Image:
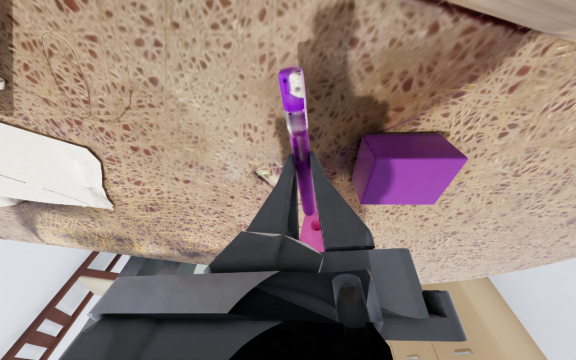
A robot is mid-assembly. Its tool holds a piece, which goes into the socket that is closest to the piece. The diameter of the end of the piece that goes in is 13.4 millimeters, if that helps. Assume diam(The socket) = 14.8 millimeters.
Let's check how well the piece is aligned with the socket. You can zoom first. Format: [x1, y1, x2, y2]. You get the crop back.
[250, 150, 350, 250]
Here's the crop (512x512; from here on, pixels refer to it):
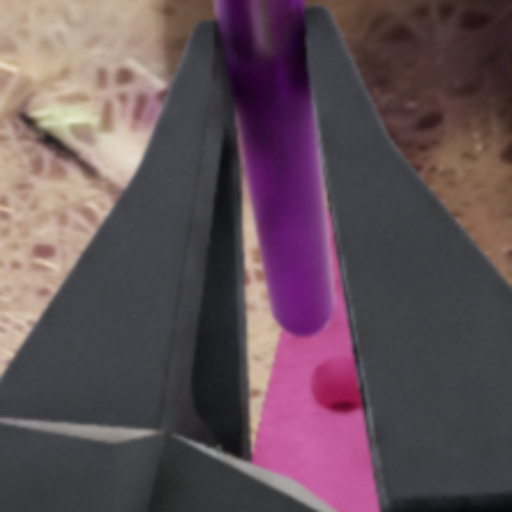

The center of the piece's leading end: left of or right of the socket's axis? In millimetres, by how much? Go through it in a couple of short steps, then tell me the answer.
Leading end at (304, 314), socket at (341, 383)
Gap along the axis ≈ 31.0 mm
Pushed straight in, it lands at (315, 399)
Its miss has a component of 28.0 px left
Scale that way ≈ 4.45 px/mm
Offset = 28.0 / 4.45 = 6.3 mm
So: Left, 6.3 mm

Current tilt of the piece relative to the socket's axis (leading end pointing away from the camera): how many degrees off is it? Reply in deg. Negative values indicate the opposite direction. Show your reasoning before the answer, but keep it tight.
Leading end at (304, 314)
50 mm back along its center line: (279, 142)
If it were straight, that would be at (279, 131)
The difference has a component of 11.0 px closer to the camera
At about 3.89 px/mm, that's 11.0 / 3.89 = 2.8 mm
Its back end leans asin(2.8 / 50) = 3° that way, so its leading end points farther from the camera
So: 3

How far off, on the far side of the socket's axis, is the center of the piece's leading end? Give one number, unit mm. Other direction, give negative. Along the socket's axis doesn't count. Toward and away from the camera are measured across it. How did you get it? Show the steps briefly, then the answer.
Leading end at (304, 314), socket at (341, 383)
Gap along the axis ≈ 31.0 mm
Pushed straight in, it lands at (315, 399)
Its miss has a component of 13.3 px closer to the camera
Scale that way ≈ 3.79 px/mm
Offset = 13.3 / 3.79 = 3.5 mm
So: -3.5

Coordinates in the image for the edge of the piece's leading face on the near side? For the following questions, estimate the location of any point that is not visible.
(306, 338)

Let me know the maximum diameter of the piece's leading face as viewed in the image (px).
58 px

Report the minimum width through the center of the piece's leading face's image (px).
48 px

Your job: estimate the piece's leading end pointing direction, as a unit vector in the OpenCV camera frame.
[0.16, 0.70, 0.70]
